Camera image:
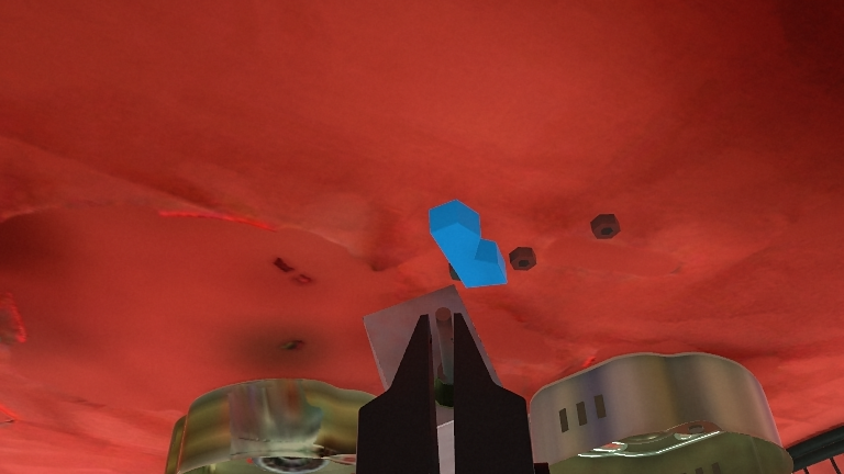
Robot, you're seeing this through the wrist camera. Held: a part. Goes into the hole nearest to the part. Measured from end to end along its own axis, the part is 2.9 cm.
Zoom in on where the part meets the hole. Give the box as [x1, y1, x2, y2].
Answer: [390, 290, 530, 430]
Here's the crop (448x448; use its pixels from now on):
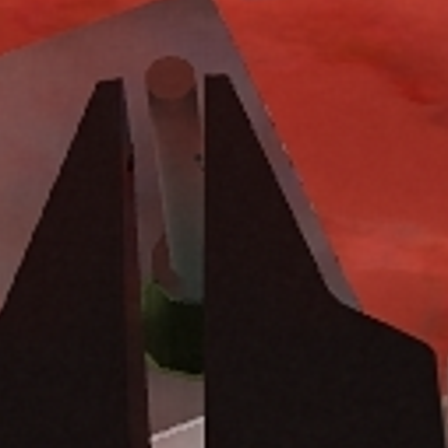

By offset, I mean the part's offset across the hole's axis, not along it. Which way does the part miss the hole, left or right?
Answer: right

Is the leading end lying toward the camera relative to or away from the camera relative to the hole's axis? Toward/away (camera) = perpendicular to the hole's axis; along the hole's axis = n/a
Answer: away

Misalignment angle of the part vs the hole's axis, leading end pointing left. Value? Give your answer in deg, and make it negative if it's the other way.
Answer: 1

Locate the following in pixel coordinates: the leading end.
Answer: [195, 275]

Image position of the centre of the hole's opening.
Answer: [193, 319]

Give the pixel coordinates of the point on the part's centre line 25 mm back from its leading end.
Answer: [173, 106]

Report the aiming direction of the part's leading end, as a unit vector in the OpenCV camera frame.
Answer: [0.08, 0.59, 0.81]

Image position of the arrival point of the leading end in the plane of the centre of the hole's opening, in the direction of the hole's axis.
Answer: [197, 290]
